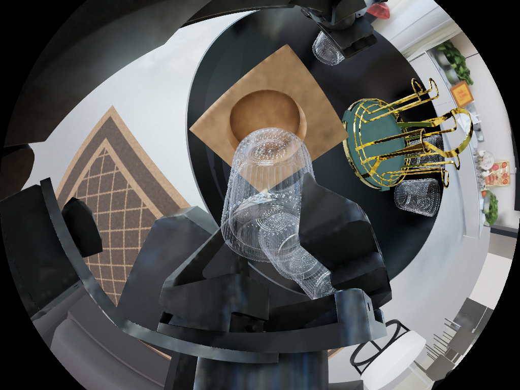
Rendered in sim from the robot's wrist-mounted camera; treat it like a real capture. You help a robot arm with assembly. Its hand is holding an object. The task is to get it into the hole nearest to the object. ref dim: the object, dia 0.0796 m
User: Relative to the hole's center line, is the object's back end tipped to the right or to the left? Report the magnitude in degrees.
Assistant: 5° left
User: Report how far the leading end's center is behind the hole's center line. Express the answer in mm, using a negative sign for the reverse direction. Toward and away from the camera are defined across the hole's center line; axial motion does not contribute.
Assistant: 34.4
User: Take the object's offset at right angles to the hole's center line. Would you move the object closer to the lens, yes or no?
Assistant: Yes
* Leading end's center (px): (271, 162)
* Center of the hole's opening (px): (267, 129)
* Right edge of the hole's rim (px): (306, 123)
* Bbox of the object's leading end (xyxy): [234, 127, 308, 191]
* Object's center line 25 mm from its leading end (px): (271, 176)
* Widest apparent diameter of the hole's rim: 80 px
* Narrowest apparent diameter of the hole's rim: 74 px
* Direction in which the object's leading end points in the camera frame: [0.05, -0.65, 0.76]
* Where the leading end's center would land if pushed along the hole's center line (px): (271, 159)
